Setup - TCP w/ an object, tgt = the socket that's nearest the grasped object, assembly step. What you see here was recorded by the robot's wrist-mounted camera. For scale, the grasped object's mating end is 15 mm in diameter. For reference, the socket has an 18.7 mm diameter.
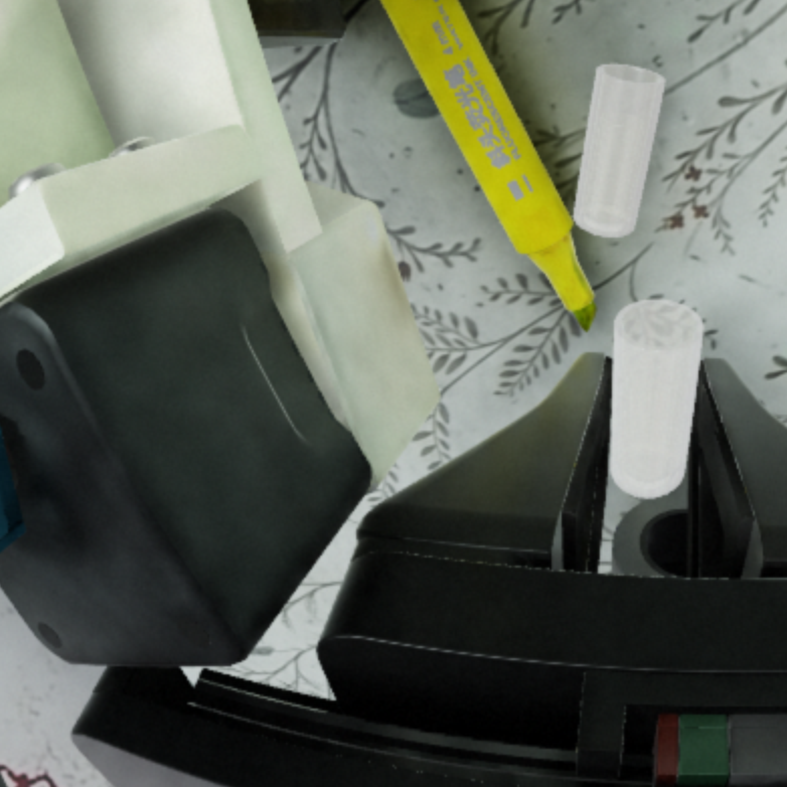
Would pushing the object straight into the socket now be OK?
No. Tilt the object's tail end 3° to the far side, pivoting on its leading end. Shift the object 10.3 mm right. Then slide it straight in.
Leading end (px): (647, 471)
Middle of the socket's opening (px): (689, 543)
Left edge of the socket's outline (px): (645, 539)
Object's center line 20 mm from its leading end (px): (653, 396)
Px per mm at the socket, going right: 4.7
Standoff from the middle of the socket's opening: 20.9 mm
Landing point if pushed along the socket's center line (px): (641, 540)
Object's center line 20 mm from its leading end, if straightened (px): (653, 392)
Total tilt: 3°
